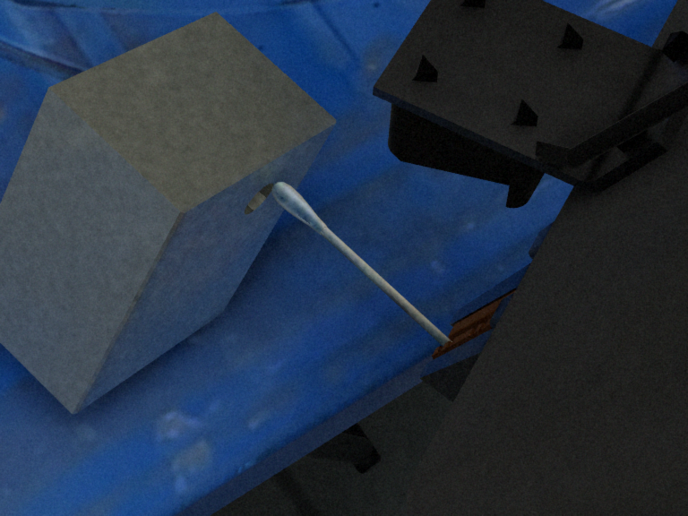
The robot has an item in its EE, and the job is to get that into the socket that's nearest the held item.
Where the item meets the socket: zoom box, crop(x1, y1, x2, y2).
crop(170, 120, 380, 330)
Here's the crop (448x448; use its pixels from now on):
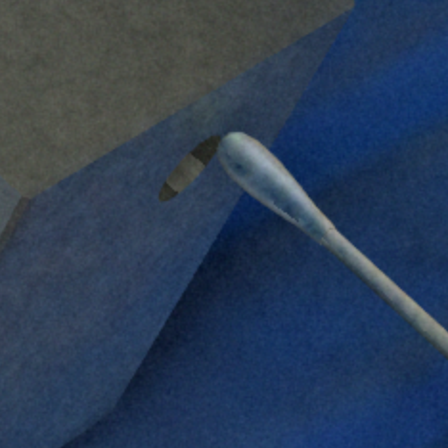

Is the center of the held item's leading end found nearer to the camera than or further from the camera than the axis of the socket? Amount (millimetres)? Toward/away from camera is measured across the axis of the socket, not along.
2.7 mm nearer

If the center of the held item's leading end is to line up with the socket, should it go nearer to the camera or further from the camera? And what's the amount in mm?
2.7 mm further

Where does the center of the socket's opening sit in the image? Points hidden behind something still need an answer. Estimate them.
[189, 168]

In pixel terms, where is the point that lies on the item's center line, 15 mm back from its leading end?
[328, 235]

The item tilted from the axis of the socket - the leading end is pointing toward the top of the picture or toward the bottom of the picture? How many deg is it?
0°

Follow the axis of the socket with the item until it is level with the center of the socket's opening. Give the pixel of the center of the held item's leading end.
[214, 131]

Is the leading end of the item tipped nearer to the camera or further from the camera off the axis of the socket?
Further

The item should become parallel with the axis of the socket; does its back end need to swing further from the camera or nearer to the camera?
Further

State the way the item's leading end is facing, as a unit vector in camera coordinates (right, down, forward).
[-0.70, -0.64, 0.31]

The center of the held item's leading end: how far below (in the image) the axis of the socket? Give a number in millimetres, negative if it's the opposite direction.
-4.4

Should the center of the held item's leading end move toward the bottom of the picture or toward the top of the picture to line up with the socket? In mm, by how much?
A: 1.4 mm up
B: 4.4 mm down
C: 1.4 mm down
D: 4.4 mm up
B

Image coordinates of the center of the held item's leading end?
[223, 140]

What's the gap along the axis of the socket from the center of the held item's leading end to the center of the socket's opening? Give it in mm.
1.3 mm
